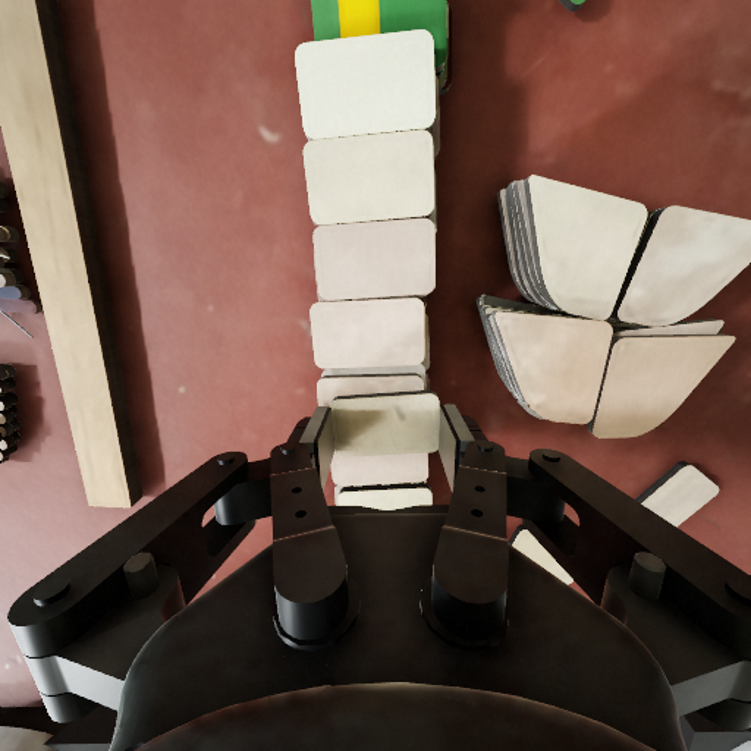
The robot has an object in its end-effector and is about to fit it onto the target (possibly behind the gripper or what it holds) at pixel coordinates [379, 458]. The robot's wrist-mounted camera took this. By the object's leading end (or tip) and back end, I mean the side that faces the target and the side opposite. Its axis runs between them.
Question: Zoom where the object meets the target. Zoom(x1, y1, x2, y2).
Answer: zoom(290, 320, 540, 570)
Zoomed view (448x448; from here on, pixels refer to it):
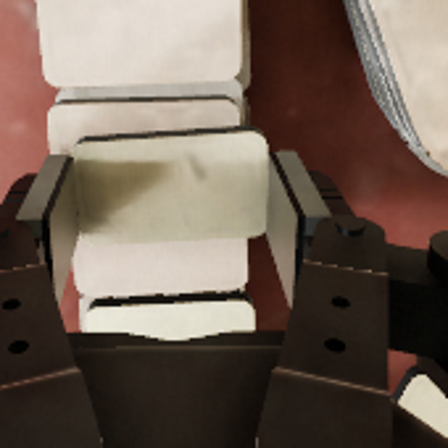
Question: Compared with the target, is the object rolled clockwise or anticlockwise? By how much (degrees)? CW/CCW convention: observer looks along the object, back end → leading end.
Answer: 0°
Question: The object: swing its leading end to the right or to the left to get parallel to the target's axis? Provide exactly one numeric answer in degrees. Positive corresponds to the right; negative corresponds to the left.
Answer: 0
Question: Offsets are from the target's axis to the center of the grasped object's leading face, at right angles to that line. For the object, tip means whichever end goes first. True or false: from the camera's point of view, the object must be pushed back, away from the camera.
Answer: True
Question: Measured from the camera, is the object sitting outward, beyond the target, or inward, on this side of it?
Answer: Inward
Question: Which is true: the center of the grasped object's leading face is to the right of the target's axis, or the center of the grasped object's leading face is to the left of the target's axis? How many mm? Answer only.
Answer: Right, 3 mm
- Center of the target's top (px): (159, 248)
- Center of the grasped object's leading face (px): (171, 182)
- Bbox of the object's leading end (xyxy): [71, 123, 266, 237]
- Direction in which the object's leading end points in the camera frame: [0.02, -0.31, 0.95]
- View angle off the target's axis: 30°
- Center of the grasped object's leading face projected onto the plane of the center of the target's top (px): (171, 174)
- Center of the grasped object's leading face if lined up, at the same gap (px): (159, 258)
